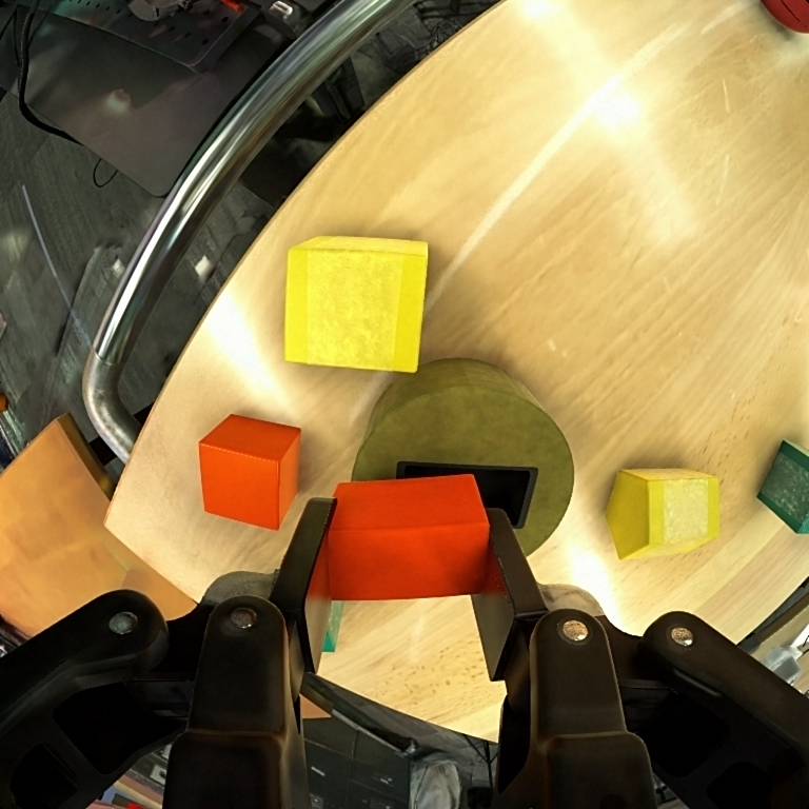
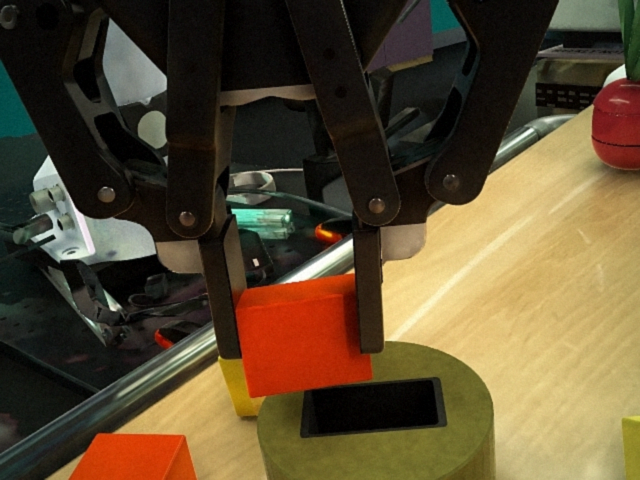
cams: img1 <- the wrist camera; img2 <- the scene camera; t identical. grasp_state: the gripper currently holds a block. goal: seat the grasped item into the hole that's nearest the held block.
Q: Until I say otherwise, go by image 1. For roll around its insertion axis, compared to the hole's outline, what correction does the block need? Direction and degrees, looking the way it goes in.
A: Clockwise 8°
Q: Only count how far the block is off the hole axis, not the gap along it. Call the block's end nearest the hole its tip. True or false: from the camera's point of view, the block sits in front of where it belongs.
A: True
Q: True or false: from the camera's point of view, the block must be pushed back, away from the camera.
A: True
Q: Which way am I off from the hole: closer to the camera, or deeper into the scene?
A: Closer to the camera.
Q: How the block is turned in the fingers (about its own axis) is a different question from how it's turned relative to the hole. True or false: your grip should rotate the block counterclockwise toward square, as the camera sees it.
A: False
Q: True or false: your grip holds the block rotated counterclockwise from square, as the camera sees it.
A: True
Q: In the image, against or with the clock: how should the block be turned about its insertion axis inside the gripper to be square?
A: with the clock
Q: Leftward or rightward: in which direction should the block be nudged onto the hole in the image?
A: Rightward
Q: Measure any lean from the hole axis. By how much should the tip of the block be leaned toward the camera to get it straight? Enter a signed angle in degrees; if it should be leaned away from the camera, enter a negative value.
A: 3°
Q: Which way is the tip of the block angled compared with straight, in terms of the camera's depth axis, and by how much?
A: Away from the camera, 3°
